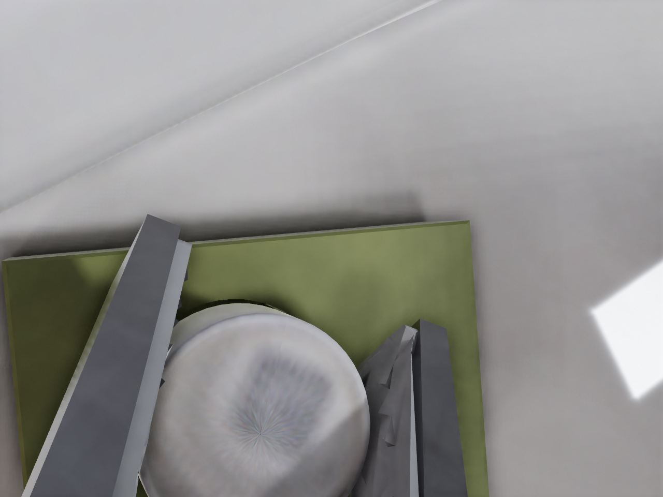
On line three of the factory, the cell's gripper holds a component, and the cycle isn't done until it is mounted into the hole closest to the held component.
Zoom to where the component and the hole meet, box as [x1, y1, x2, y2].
[60, 107, 450, 497]
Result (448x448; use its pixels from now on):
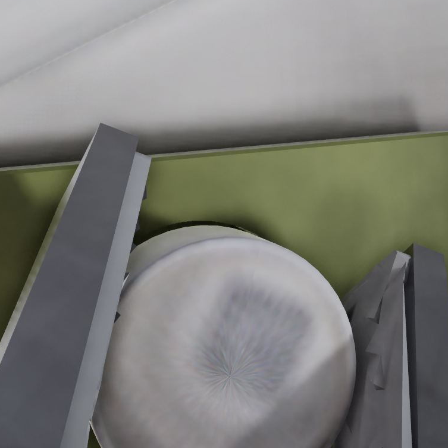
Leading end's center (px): (201,349)
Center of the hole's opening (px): (198,344)
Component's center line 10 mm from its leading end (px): (221,367)
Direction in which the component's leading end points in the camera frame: [-0.33, -0.01, 0.94]
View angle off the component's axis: 17°
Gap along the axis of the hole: 9.9 mm
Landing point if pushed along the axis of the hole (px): (186,333)
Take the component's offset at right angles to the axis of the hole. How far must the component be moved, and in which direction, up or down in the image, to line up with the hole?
1.5 mm down
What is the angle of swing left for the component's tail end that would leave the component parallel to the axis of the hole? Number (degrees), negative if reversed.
1
